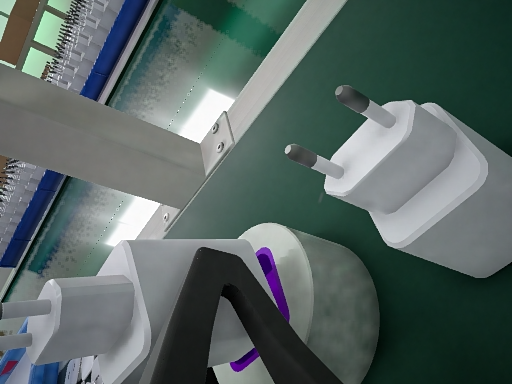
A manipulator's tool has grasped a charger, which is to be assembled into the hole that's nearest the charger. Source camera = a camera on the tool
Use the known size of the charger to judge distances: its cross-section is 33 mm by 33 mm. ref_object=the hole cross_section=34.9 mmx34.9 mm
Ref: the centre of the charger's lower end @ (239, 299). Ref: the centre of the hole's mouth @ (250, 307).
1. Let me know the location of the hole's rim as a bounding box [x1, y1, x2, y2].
[220, 247, 288, 370]

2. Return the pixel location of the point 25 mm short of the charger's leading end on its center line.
(174, 307)

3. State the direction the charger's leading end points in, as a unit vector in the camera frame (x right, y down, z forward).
[0.76, 0.07, 0.65]

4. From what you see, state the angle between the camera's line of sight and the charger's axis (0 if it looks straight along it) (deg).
52°

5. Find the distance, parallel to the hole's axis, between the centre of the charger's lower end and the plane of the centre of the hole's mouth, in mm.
18.5 mm

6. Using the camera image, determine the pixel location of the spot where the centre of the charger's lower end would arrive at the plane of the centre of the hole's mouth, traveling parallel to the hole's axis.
(280, 307)

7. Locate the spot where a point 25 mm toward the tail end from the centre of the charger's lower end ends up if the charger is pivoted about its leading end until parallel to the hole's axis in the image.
(173, 286)

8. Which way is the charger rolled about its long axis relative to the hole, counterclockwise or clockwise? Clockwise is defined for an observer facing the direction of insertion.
clockwise

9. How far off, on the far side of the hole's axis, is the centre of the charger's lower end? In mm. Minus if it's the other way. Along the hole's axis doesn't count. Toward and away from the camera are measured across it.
-18.5

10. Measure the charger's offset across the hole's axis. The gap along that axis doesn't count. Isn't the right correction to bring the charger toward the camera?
No

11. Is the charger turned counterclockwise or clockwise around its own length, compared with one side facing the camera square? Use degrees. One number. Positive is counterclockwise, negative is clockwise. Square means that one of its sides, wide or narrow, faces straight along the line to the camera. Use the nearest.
+24

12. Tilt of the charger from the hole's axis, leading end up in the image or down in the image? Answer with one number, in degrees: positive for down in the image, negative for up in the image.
-14

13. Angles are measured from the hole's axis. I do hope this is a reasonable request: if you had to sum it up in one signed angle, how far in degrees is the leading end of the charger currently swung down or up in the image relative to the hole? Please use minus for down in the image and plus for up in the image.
+14°

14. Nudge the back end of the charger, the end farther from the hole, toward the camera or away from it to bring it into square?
Away from it

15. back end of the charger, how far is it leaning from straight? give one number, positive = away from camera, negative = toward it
-5°

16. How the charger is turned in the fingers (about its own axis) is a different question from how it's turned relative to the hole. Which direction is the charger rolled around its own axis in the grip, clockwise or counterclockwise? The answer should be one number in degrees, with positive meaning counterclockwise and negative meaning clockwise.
-5

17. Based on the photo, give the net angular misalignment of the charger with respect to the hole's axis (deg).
15°
